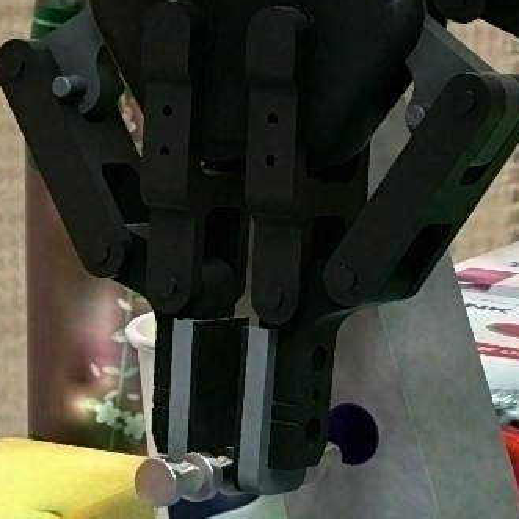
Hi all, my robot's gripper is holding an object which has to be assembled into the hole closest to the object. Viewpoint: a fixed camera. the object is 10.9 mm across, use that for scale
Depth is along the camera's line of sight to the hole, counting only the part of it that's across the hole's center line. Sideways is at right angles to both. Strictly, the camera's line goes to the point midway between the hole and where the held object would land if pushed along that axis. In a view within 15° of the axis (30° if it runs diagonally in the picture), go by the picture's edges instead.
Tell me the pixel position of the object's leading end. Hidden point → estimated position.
(331, 456)
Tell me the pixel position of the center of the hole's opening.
(351, 434)
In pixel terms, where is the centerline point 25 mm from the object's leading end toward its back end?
(278, 464)
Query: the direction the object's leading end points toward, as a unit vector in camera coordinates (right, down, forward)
[0.51, -0.07, 0.86]
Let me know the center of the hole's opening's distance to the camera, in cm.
87.5 cm
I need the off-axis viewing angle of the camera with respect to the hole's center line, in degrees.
31
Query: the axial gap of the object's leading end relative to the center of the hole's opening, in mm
8.4
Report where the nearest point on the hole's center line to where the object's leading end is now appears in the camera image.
(334, 441)
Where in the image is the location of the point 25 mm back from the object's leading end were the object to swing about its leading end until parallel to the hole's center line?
(278, 478)
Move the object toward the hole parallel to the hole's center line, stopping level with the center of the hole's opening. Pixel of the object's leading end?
(348, 448)
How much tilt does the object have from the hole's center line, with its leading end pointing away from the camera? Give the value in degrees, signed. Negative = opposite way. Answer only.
3
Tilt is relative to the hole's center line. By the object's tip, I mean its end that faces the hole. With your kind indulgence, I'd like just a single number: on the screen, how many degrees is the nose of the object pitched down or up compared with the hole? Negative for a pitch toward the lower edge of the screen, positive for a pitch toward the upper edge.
-7°
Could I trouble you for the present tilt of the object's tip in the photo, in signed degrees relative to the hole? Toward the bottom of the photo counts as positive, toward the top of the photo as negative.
+7°
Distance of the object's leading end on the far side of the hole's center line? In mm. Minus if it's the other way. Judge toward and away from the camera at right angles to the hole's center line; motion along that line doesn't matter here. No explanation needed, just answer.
2.3
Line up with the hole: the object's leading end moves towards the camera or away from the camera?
towards
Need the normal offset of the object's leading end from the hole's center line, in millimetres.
3.7
